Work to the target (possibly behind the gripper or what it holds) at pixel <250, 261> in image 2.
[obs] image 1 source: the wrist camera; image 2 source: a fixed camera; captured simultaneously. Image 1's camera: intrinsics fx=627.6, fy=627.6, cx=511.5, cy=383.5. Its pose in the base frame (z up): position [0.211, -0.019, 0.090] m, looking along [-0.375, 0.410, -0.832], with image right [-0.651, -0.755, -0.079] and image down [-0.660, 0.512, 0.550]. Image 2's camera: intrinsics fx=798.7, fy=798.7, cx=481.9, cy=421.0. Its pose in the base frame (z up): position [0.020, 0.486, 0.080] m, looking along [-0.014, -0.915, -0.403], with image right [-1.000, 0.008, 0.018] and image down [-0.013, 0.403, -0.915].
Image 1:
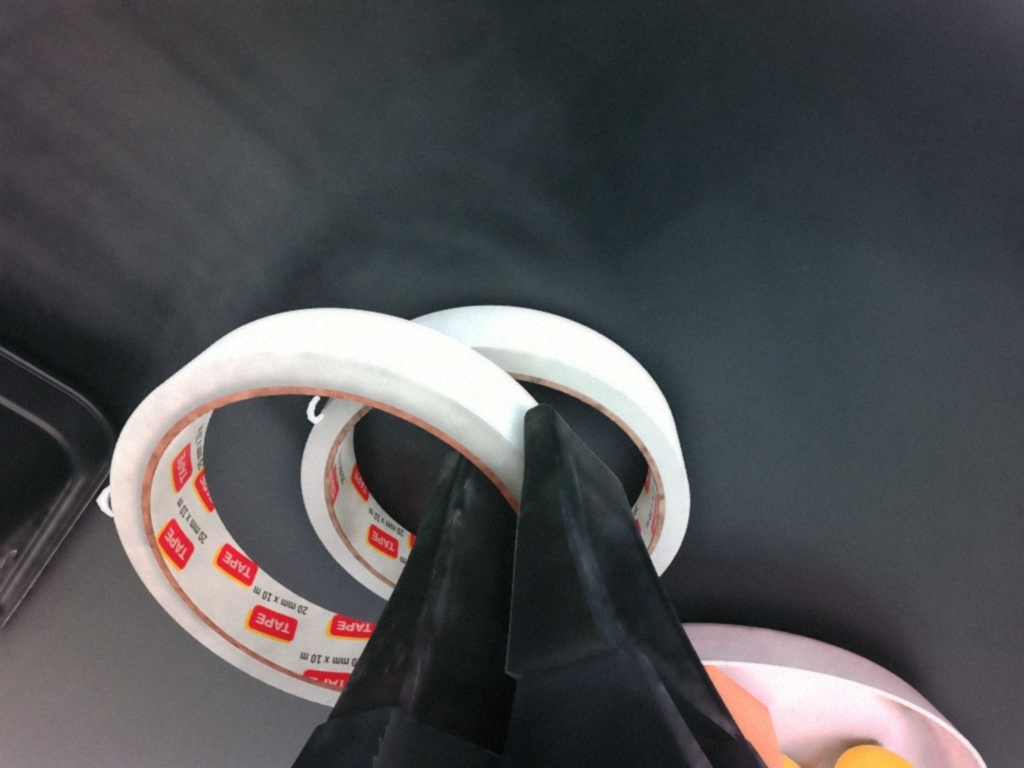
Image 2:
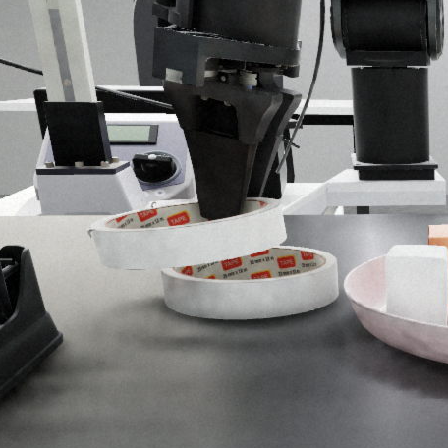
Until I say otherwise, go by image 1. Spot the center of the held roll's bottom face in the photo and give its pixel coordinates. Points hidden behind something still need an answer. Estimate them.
(371, 505)
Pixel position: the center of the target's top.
(491, 513)
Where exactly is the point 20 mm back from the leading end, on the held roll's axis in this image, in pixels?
(335, 574)
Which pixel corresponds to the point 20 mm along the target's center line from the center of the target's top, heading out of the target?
(481, 583)
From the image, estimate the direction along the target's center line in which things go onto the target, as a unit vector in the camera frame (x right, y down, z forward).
[0.08, -0.55, 0.83]
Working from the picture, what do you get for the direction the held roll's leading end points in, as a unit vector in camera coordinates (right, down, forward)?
[0.15, -0.48, 0.86]
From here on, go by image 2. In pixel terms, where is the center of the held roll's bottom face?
(196, 248)
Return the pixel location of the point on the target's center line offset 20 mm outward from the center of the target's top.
(246, 223)
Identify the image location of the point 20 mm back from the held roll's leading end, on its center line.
(187, 208)
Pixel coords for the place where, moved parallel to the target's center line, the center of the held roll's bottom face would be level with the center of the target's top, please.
(198, 266)
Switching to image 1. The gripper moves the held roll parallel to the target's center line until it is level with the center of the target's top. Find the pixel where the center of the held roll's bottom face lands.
(382, 476)
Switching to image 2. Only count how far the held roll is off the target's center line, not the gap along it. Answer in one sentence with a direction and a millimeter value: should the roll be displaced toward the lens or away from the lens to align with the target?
It should be displaced 4.8 mm away from the lens.
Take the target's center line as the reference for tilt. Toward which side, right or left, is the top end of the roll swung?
left
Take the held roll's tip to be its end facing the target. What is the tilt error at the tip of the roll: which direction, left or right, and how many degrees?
Right, 6°
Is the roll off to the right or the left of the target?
It's off to the left.
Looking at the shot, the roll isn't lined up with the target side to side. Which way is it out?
Left
